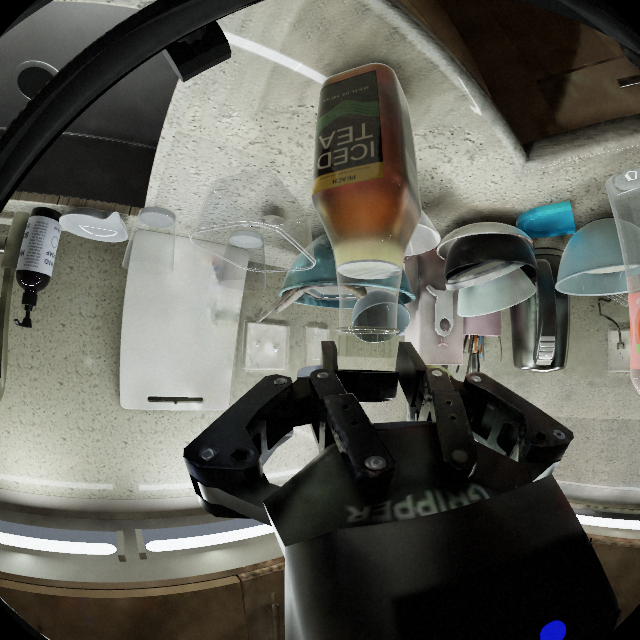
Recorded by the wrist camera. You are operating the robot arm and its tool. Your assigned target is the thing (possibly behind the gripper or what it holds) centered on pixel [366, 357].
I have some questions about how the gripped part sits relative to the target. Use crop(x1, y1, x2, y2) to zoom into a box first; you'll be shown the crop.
crop(290, 350, 400, 460)
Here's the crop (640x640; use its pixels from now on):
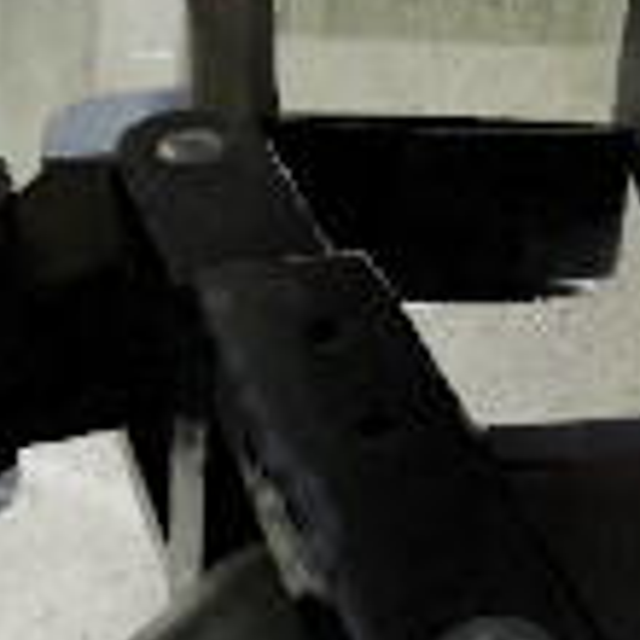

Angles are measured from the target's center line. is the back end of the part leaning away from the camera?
no

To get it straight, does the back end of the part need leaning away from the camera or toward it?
Away from the camera

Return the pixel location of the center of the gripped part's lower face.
(437, 121)

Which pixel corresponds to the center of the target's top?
(443, 42)

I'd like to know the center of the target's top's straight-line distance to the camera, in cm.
17.4 cm

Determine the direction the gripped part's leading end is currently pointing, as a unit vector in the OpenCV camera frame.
[0.05, -0.99, 0.13]

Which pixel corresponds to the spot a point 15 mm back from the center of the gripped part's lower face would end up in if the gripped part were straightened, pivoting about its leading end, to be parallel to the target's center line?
(430, 269)

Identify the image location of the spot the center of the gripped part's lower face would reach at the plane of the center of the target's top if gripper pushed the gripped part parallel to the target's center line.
(440, 42)

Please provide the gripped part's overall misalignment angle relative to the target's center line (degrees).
2°
